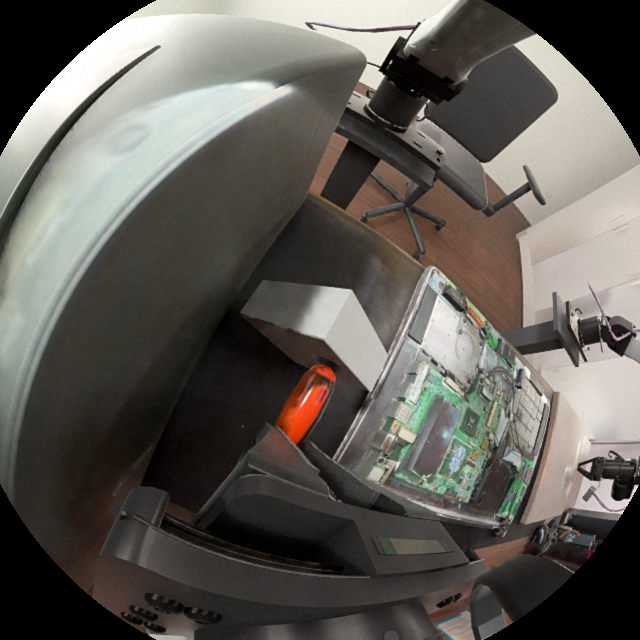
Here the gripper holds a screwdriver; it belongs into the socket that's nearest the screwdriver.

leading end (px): (327, 367)
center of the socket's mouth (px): (328, 364)
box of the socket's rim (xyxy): [312, 354, 345, 373]
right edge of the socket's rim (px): (345, 373)
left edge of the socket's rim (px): (312, 355)
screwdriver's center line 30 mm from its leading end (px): (299, 417)
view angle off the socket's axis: 78°
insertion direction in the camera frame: [0.48, -0.81, 0.34]
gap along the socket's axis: 2.3 mm
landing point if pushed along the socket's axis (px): (329, 363)
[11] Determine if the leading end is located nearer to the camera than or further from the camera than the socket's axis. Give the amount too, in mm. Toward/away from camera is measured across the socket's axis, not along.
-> Hard to tell from this view: probably between 7.0 mm nearer and 5.0 mm further. I'd look again from closer, or from another side.
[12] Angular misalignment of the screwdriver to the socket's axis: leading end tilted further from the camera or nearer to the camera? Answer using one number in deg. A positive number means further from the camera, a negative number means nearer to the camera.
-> 0
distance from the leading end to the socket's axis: 2.1 mm
